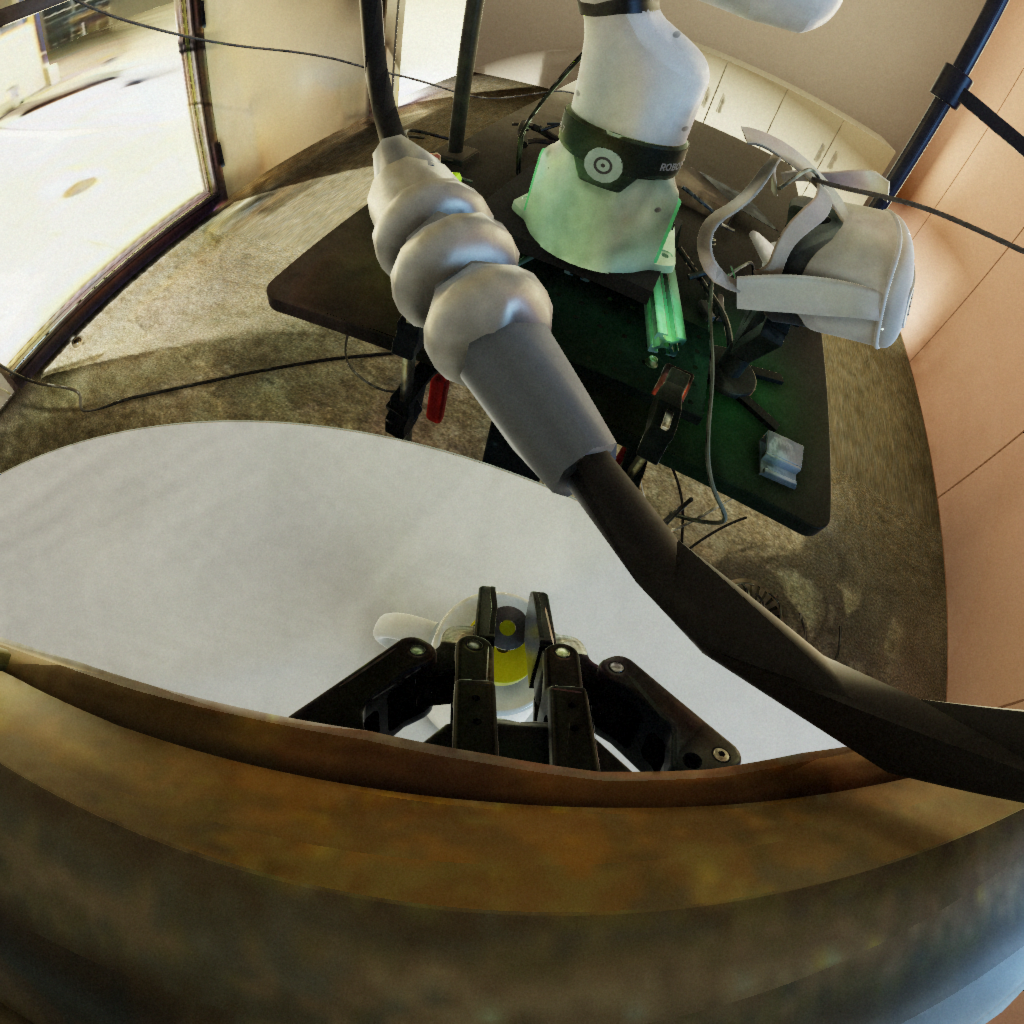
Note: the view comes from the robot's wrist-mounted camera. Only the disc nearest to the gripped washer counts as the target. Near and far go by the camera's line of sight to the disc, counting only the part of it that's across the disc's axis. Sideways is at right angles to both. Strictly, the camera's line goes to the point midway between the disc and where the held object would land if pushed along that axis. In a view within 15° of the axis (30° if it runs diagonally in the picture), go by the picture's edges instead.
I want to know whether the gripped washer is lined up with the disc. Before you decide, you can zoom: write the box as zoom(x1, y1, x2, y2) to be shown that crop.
zoom(420, 520, 590, 690)
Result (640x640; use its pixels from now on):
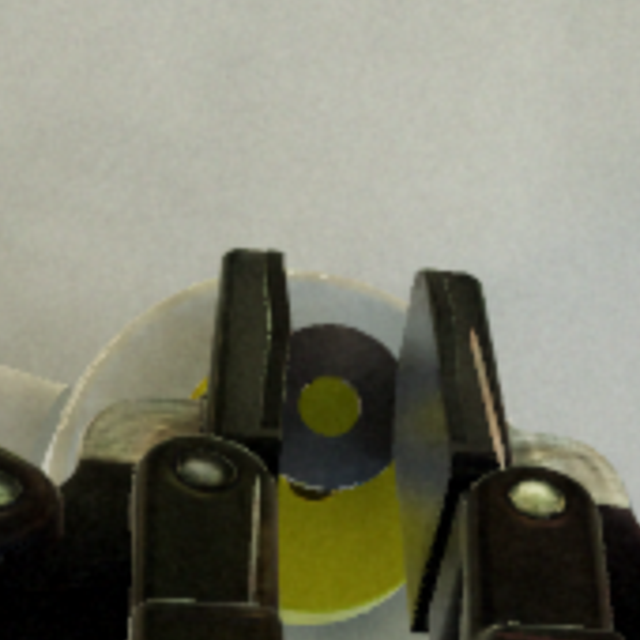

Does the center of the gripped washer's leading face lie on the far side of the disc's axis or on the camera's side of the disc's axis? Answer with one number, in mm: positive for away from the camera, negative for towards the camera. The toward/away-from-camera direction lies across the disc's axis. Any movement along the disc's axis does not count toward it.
0

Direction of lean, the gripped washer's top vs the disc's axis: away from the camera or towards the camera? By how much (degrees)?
towards, 4°

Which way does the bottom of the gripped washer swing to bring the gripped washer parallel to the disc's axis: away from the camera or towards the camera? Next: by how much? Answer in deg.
towards, 4°

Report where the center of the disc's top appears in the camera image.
(314, 470)

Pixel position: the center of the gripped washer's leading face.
(327, 408)

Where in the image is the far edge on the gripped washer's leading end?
(370, 340)

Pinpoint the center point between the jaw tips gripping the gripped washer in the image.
(340, 328)

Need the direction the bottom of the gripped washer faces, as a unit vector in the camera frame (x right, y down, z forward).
[-0.12, 0.40, 0.91]

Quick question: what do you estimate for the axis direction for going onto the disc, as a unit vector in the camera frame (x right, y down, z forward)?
[-0.16, 0.46, 0.87]

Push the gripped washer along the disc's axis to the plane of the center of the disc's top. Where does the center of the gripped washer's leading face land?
(299, 456)
